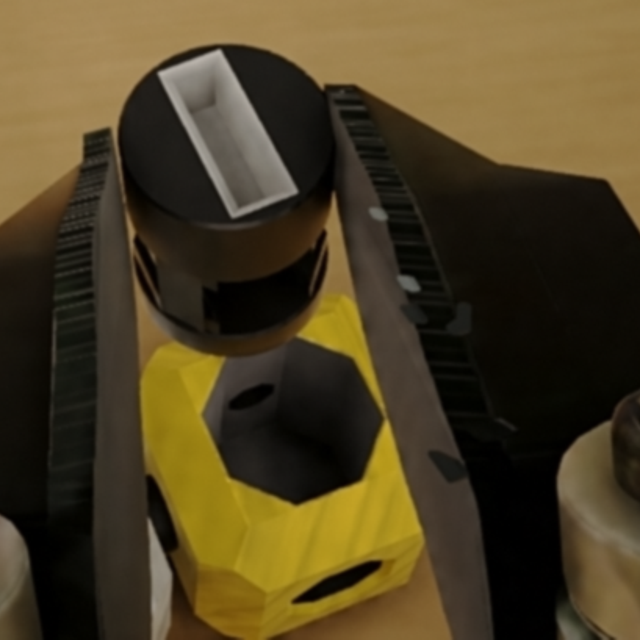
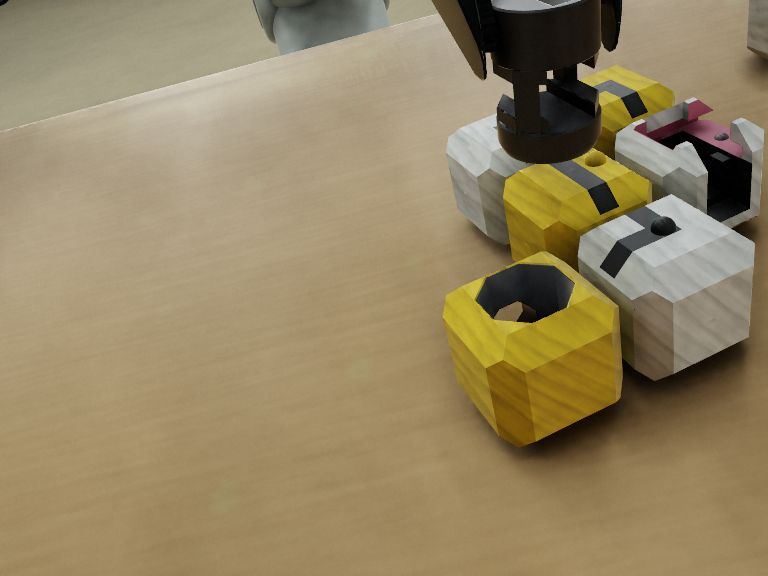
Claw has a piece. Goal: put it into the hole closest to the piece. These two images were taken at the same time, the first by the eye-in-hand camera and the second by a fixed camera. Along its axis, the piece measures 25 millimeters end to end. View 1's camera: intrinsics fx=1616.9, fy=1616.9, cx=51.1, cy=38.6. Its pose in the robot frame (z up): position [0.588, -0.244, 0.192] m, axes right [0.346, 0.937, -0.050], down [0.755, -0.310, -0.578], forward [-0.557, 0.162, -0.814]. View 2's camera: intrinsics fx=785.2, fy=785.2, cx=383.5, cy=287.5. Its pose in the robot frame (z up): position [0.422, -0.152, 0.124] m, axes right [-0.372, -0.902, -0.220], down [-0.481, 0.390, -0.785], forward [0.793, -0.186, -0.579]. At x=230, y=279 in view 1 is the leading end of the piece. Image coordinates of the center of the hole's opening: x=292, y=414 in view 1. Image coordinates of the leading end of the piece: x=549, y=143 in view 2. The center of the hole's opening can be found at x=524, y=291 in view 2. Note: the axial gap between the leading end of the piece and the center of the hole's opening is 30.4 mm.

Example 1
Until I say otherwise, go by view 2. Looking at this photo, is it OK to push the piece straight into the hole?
No. Swing the piece's rear end 3° left, pivoting on its lower end. Shift the piece 7.7 mm left. Then guide it straight in.
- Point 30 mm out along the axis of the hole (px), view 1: x=316, y=285
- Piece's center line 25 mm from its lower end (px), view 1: x=226, y=133
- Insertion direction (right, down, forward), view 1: [0.05, 0.58, 0.81]
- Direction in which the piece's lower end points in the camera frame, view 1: [0.10, 0.57, 0.81]
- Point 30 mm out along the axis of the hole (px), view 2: x=504, y=154
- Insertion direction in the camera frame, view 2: [0.22, 0.78, 0.58]
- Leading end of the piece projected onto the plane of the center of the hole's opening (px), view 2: x=565, y=285
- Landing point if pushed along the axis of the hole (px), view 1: x=219, y=411
